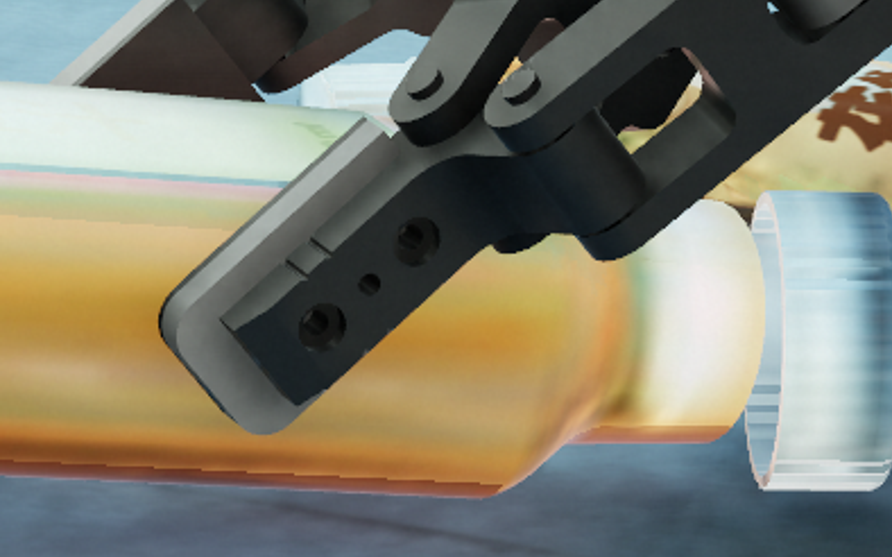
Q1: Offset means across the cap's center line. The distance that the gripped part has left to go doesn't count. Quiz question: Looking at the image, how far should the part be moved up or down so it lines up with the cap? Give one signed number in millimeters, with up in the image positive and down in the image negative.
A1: -2.3 mm
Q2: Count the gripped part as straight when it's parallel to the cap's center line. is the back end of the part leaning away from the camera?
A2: no
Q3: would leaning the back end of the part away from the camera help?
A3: yes
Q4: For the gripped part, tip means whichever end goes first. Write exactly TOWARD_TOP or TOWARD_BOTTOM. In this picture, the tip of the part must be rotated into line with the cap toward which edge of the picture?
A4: TOWARD_TOP
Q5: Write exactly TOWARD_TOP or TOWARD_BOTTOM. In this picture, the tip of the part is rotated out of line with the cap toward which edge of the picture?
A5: TOWARD_BOTTOM
